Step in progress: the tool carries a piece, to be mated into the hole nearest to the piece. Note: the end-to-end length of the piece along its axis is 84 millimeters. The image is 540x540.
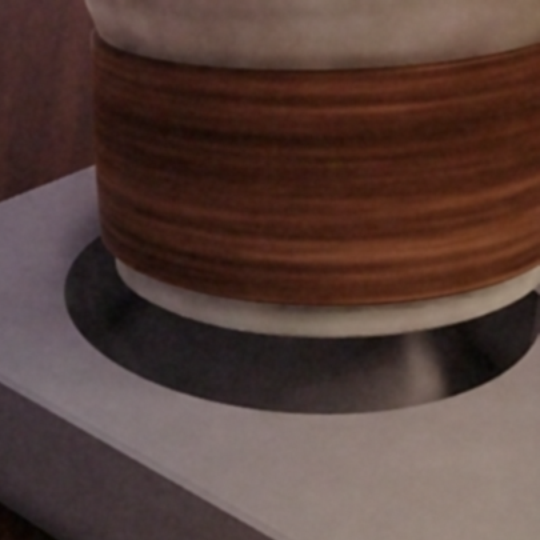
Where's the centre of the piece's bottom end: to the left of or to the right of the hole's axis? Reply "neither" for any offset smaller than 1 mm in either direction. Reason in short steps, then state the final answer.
Bottom at [325, 258], hole at [297, 287]
Gap along the axis ≈ 3.8 mm
Pushed straight in, it lands at [323, 280]
Its miss has a component of 25.7 px right
Scale that way ≈ 6.58 px/mm
Offset = 25.7 / 6.58 = 3.9 mm
Answer: Right
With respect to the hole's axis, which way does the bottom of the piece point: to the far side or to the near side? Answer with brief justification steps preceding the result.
Bottom at [325, 258]
30 mm back along its center line: [329, 63]
If it were straight, that would be at [341, 70]
The difference has a component of 7.4 px to the far side
At about 2.32 px/mm, that's 7.4 / 2.32 = 3.2 mm
Its upper end leans asin(3.2 / 30) = 6° that way, so its bottom points to the near side
Answer: Near side
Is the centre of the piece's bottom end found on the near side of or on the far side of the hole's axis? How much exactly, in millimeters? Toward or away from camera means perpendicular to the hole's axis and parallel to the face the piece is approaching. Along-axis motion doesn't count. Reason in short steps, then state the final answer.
Bottom at [325, 258], hole at [297, 287]
Gap along the axis ≈ 3.8 mm
Pushed straight in, it lands at [323, 280]
Its miss has a component of 8.6 px to the far side
Scale that way ≈ 2.99 px/mm
Offset = 8.6 / 2.99 = 2.9 mm
Answer: Far side, 2.9 mm
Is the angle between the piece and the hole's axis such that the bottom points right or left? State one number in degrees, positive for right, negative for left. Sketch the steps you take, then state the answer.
Bottom at [325, 258]
30 mm back along its center line: [329, 63]
If it were straight, that would be at [341, 70]
The difference has a component of 12.5 px left
At about 7.1 px/mm, that's 12.5 / 7.1 = 1.8 mm
Its upper end leans asin(1.8 / 30) = 3° that way, so its bottom points right
Answer: 3
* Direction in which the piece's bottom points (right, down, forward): [0.07, 0.90, 0.42]
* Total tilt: 7°
